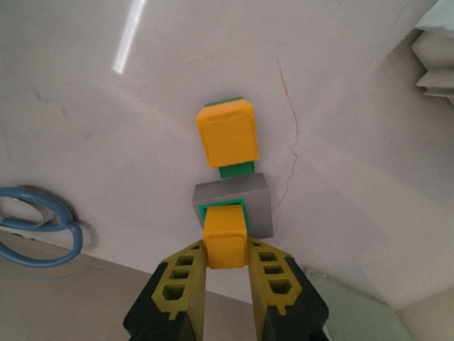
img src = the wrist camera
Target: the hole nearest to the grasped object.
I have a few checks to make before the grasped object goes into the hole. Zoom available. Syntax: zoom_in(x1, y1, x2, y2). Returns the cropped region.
zoom_in(160, 180, 290, 310)
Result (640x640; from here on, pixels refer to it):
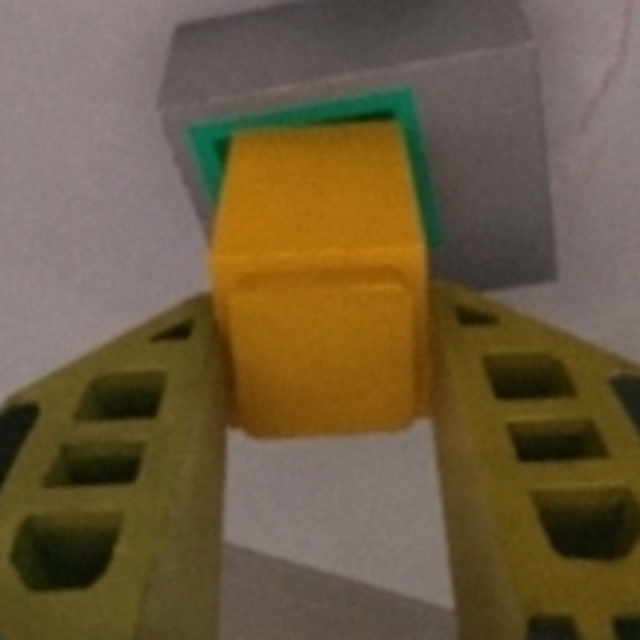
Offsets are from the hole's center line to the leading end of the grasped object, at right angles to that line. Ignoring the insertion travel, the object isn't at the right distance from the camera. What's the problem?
It's too close to the camera.
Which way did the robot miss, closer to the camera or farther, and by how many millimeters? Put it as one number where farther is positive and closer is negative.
-1.9 mm
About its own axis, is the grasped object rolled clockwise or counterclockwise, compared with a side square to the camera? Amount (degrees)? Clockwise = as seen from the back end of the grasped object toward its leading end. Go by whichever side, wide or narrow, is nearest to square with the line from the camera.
counterclockwise, 3°
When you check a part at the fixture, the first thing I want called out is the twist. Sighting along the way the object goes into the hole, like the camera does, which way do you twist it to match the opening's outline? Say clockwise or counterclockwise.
counterclockwise
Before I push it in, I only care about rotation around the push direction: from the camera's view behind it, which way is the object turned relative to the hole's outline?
Clockwise
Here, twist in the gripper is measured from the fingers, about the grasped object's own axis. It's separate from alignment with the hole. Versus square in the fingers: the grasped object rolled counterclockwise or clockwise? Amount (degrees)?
counterclockwise, 1°
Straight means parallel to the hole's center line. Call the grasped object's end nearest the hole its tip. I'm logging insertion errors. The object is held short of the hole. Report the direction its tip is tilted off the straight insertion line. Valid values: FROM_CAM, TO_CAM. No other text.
FROM_CAM
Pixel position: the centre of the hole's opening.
(320, 190)
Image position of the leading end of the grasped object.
(322, 197)
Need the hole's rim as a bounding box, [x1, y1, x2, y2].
[212, 108, 420, 264]
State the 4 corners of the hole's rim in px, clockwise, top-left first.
(212, 140), (393, 108), (420, 237), (255, 264)
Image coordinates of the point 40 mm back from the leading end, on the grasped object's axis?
(323, 349)
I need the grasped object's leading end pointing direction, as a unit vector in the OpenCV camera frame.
[-0.01, -0.28, 0.96]
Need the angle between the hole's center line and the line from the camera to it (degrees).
45°
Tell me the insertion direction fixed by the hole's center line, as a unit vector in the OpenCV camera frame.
[-0.03, -0.48, 0.88]
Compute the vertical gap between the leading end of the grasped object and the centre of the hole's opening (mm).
3.7 mm
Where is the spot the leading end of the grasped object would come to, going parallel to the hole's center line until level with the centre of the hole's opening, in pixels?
(321, 183)
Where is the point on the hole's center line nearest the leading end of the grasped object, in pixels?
(321, 204)
